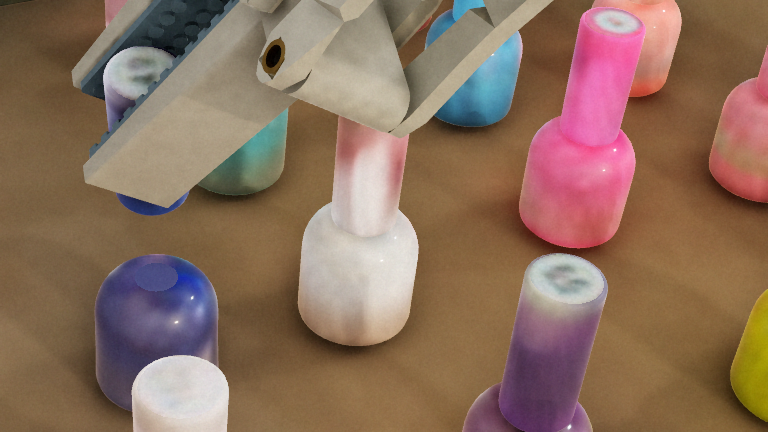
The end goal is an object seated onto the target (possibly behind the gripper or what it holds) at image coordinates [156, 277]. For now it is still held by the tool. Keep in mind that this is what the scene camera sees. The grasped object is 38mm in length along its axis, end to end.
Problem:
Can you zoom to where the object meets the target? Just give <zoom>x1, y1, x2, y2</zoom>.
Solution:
<zoom>0, 0, 400, 400</zoom>
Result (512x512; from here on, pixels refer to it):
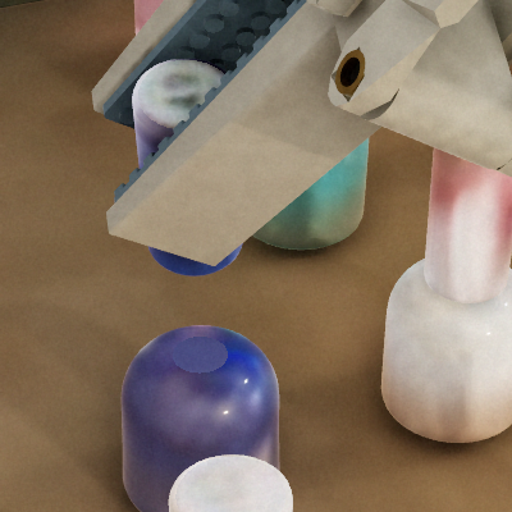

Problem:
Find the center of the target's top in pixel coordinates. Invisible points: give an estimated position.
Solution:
(200, 354)

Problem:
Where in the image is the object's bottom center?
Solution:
(195, 239)

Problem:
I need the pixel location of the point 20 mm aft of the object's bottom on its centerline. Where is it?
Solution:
(190, 166)

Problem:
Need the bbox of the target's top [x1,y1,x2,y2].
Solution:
[150, 322, 249, 388]

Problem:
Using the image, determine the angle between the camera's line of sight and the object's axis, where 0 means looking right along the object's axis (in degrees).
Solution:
37°

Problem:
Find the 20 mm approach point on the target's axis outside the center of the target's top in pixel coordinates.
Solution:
(199, 269)

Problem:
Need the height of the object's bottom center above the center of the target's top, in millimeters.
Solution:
25.2 mm

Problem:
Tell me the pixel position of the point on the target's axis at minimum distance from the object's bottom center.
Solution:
(198, 245)

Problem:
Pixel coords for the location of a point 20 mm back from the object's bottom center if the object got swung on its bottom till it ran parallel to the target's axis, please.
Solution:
(194, 145)

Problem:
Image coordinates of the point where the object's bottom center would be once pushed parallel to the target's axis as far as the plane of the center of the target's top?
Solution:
(197, 348)

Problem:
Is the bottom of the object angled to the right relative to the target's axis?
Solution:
Yes

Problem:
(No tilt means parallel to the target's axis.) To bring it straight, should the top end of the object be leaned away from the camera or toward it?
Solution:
Lean it 15 degrees away from the camera.

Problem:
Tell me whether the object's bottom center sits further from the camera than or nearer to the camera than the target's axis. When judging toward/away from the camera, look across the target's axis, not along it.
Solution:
Further

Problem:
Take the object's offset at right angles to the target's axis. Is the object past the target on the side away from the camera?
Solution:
Yes
